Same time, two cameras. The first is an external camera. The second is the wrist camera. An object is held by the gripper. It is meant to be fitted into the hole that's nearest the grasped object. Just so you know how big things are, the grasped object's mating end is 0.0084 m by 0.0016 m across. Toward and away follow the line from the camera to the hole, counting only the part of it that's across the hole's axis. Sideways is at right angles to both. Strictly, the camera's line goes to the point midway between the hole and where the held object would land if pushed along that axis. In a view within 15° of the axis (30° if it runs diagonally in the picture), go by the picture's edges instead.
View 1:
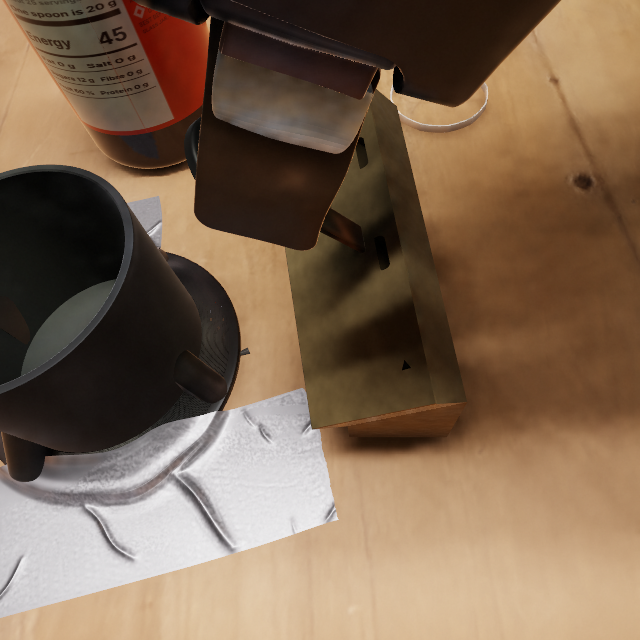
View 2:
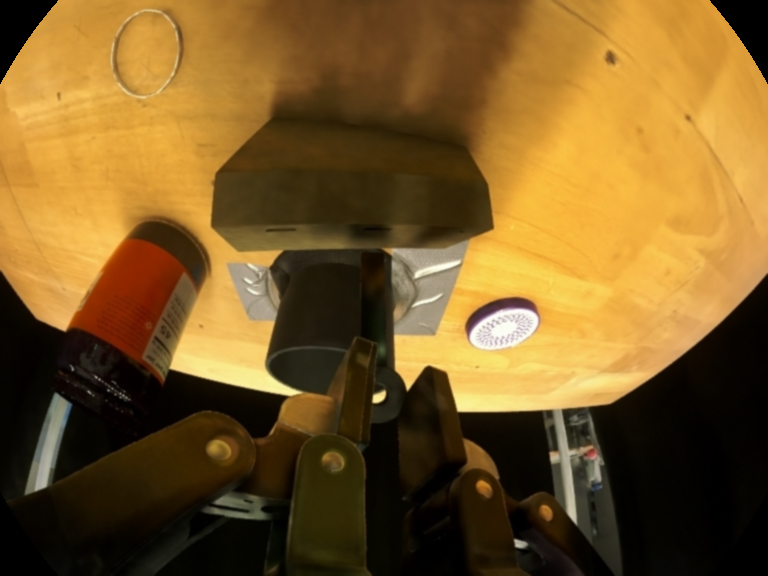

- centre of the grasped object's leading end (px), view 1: [362, 239]

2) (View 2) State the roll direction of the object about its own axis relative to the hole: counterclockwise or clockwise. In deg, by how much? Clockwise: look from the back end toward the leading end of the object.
counterclockwise, 1°
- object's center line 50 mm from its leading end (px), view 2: [377, 401]
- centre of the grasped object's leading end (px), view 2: [372, 252]

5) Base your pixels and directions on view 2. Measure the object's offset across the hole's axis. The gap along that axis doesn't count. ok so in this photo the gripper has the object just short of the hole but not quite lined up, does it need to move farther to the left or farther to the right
farther to the right
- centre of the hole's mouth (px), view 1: [382, 252]
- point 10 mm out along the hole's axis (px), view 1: [361, 244]
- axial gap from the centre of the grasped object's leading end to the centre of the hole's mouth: 7.8 mm
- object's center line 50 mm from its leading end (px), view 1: [221, 160]
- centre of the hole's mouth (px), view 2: [378, 229]
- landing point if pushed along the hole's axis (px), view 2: [371, 229]
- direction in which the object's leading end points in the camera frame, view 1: [0.60, 0.17, 0.78]

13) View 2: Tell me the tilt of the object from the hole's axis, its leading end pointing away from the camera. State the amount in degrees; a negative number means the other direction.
5

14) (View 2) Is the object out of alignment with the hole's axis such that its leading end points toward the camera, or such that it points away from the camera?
away
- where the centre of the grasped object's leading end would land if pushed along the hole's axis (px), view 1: [378, 246]
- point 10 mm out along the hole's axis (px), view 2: [379, 257]

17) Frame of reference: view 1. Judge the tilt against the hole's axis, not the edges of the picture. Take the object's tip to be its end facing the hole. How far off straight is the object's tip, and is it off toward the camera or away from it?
2°, away from the camera

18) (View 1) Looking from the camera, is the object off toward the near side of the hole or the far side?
Far side

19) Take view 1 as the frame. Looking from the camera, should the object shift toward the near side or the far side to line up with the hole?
Near side
